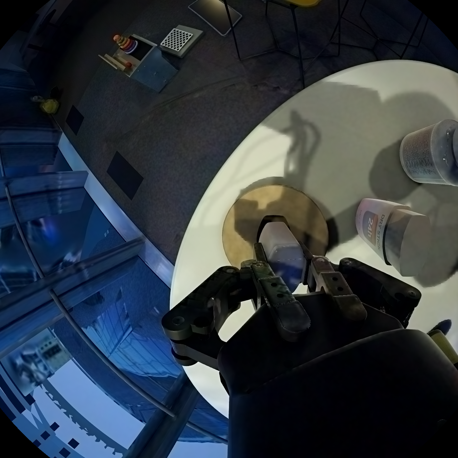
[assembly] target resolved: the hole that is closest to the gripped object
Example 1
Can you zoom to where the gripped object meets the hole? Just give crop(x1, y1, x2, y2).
crop(240, 180, 350, 290)
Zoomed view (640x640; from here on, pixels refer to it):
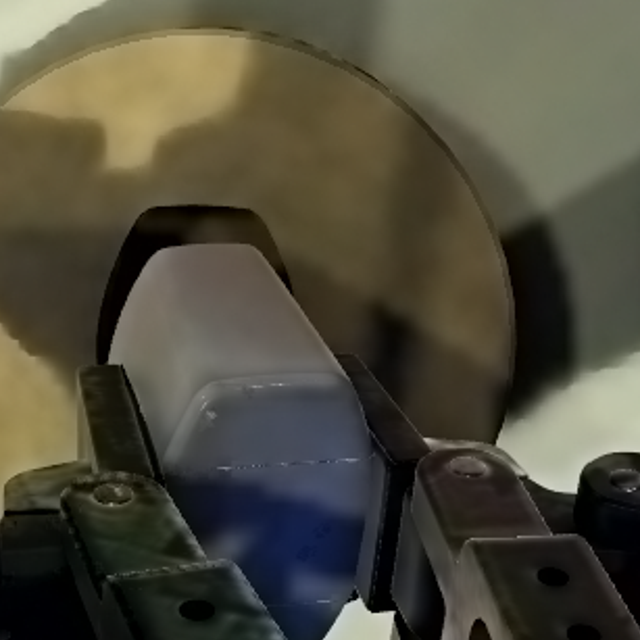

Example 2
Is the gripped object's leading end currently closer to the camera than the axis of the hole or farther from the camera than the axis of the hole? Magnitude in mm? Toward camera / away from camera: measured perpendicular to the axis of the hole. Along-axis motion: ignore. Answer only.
Farther, 0.7 mm

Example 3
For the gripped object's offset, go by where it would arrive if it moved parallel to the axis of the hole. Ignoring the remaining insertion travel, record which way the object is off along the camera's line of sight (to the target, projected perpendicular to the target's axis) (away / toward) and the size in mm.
Away, 0.7 mm

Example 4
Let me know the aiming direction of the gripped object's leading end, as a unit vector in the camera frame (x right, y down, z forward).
[0.01, -0.41, 0.91]

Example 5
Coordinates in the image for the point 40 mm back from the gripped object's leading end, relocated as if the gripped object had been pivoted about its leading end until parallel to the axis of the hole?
(168, 478)

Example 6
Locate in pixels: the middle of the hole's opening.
(197, 354)

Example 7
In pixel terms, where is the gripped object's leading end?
(199, 379)

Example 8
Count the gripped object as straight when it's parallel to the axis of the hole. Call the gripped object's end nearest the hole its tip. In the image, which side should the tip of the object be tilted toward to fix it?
Right

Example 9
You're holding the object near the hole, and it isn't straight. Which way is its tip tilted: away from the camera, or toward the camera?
toward

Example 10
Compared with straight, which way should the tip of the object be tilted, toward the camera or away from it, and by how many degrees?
Away from the camera, 7°

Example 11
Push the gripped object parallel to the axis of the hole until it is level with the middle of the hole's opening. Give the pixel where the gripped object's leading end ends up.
(205, 361)

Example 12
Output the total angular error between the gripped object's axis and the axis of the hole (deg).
20°
